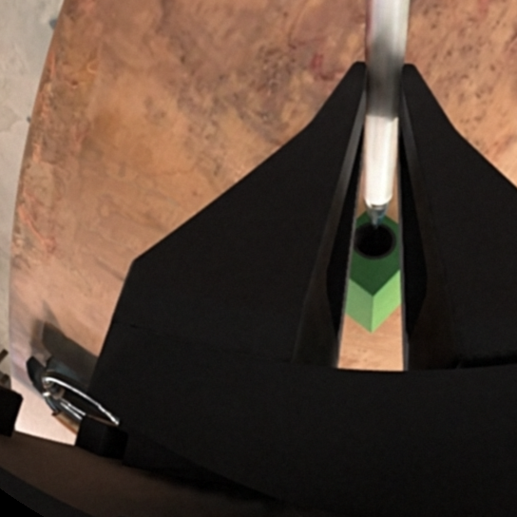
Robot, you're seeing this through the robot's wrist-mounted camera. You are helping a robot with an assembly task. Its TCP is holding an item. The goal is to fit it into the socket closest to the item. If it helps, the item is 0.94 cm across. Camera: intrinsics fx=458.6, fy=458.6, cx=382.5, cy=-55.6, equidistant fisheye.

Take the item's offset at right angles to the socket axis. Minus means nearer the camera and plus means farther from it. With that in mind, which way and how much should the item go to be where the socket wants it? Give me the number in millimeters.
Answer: -3 mm
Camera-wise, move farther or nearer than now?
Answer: Nearer
